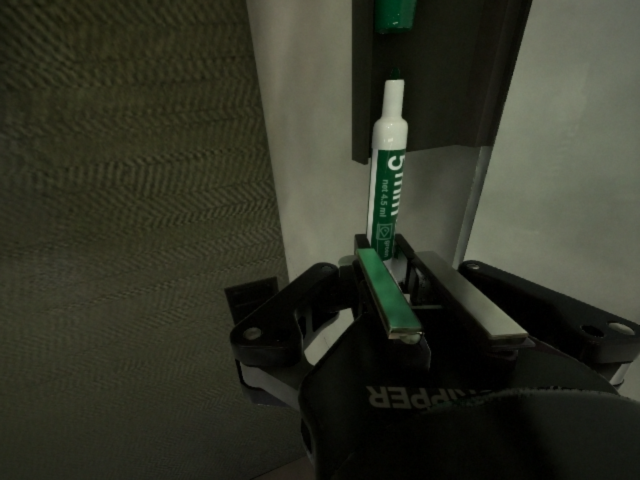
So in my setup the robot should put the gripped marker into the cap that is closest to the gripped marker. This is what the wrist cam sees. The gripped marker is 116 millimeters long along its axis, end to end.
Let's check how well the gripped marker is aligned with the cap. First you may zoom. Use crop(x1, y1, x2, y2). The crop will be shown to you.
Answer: crop(300, 10, 460, 170)
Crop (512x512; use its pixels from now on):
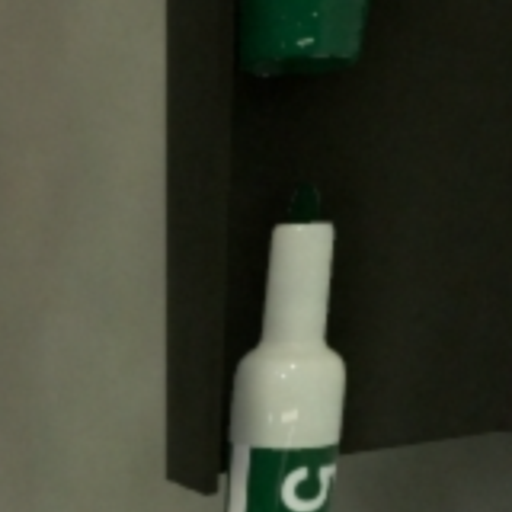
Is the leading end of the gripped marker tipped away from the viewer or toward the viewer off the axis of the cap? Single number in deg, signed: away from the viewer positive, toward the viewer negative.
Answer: 1.7
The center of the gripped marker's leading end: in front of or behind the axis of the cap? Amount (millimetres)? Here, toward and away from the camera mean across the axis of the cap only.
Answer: Unclear from this view: somewhere between 3.0 mm in front and 8.0 mm behind. I'd look again from closer, or from another side.
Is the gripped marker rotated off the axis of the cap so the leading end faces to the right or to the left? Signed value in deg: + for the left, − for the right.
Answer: 0.6
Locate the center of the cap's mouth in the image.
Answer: [297, 65]
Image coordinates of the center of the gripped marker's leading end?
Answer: [307, 183]
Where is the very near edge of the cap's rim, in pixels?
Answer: [298, 56]
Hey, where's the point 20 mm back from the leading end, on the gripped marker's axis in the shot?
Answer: [292, 337]
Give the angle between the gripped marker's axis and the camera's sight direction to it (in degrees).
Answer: 85.7
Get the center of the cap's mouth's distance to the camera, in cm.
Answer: 14.7 cm
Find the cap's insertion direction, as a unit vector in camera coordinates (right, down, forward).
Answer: [-0.02, -0.86, -0.51]
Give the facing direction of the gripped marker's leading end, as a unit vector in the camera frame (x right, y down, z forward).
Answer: [-0.03, -0.88, -0.48]
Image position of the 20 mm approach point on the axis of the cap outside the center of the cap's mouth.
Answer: [281, 239]
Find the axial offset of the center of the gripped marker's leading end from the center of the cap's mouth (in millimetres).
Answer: 13.1
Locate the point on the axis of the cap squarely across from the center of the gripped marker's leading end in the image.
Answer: [287, 183]
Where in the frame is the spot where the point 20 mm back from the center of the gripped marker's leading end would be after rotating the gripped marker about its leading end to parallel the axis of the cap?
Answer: [291, 337]
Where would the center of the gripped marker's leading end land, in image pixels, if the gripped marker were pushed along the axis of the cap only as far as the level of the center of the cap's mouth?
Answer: [319, 67]
